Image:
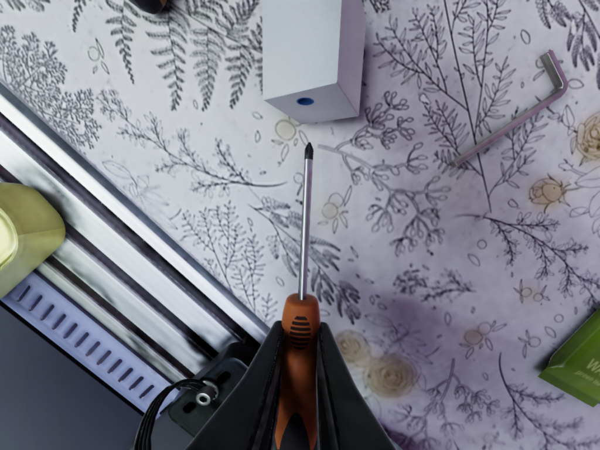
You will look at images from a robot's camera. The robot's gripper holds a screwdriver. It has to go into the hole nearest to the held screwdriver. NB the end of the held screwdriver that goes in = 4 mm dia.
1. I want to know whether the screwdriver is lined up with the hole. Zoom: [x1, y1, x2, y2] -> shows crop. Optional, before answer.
[240, 80, 390, 230]
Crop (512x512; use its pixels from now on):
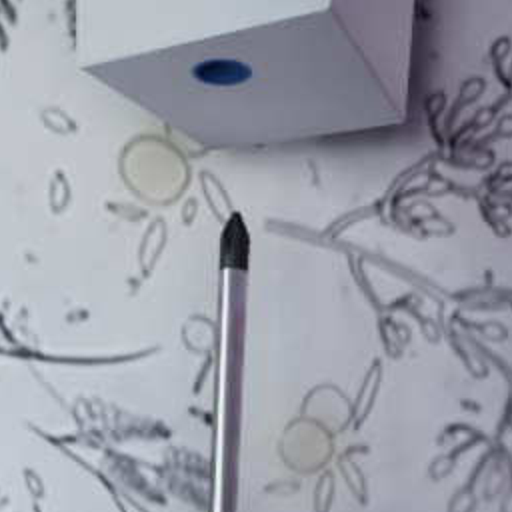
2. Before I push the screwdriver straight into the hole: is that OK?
Not yet. Swing the screwdriver's back end 7 degrees away from the viewer, pivoting on its leading end. Move the screwdriver 3 mm to the left and 4 mm away from the viewer. Then push it straight in.
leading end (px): [236, 212]
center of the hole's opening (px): [221, 72]
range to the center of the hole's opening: 10.5 cm
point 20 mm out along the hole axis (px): [217, 231]
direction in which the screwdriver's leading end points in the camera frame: [0.05, -1.00, -0.06]
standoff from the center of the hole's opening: 18 mm
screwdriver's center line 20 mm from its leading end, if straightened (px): [230, 367]
